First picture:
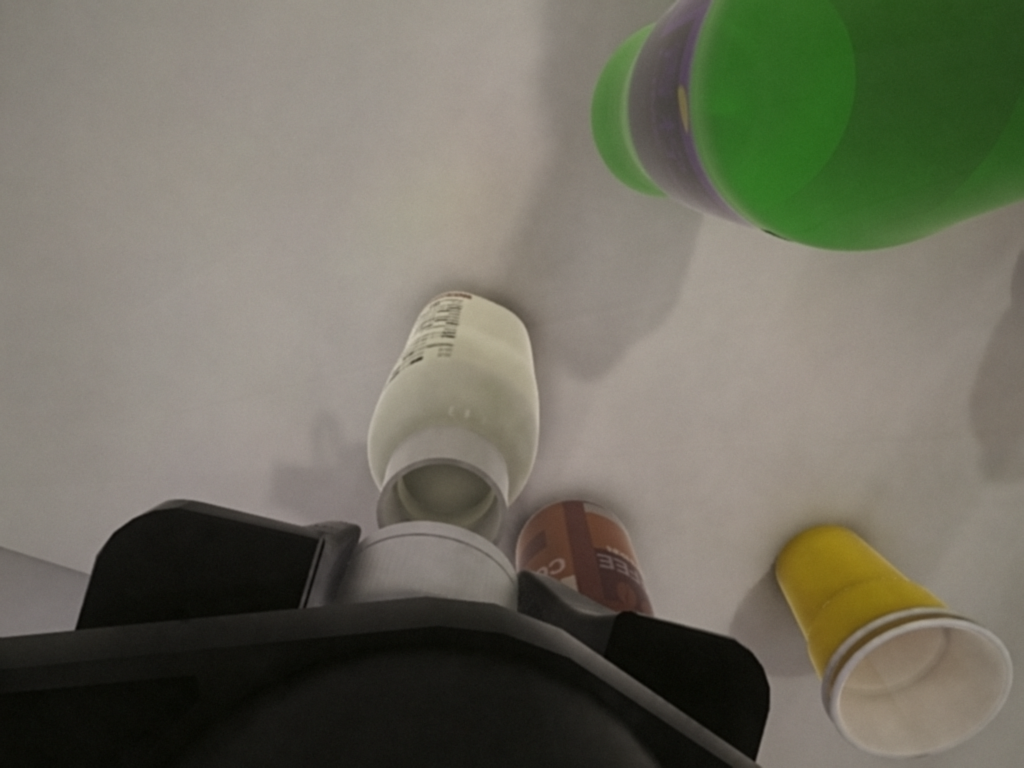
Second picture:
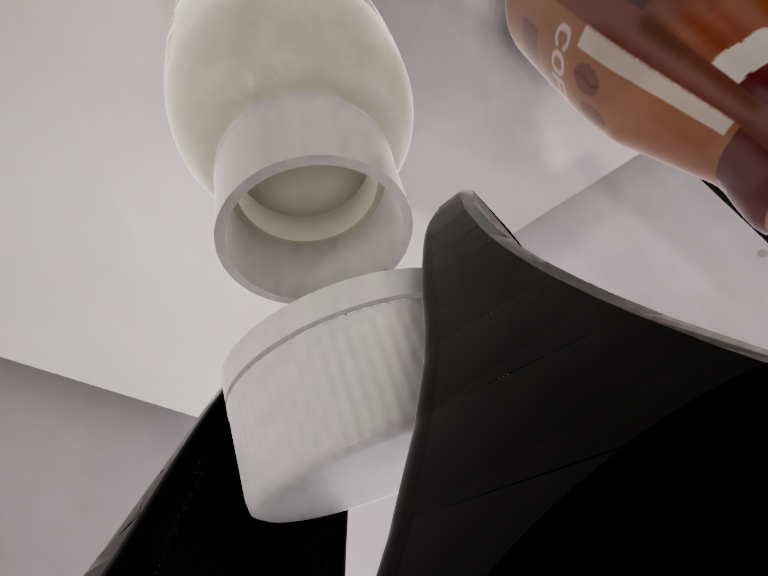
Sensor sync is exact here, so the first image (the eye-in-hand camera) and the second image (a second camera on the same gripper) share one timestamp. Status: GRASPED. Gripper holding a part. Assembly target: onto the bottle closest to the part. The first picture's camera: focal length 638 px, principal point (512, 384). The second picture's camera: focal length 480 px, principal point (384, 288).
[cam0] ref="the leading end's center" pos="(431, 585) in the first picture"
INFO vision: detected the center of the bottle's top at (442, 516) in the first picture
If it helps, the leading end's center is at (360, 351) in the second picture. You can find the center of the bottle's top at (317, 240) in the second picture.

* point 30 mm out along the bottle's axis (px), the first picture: (430, 593)
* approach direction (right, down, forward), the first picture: [-0.02, -0.35, 0.94]
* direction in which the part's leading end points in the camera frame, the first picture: [0.05, -0.52, 0.85]
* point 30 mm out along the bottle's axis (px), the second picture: (344, 395)
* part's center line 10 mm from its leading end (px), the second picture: (382, 415)
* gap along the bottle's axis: 22 mm
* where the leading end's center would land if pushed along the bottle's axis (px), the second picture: (338, 249)
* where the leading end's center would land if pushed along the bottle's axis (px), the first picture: (440, 530)

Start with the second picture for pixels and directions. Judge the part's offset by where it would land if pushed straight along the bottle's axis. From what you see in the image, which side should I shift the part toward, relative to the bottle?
The left

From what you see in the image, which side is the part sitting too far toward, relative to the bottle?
The right

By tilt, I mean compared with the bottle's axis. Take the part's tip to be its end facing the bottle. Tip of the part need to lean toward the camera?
No

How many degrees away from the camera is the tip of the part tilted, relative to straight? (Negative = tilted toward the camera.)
-9.4°

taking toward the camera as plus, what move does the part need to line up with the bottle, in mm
+3 mm

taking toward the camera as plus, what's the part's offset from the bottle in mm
-3 mm

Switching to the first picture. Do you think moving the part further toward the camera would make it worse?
No

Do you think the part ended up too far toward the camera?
No
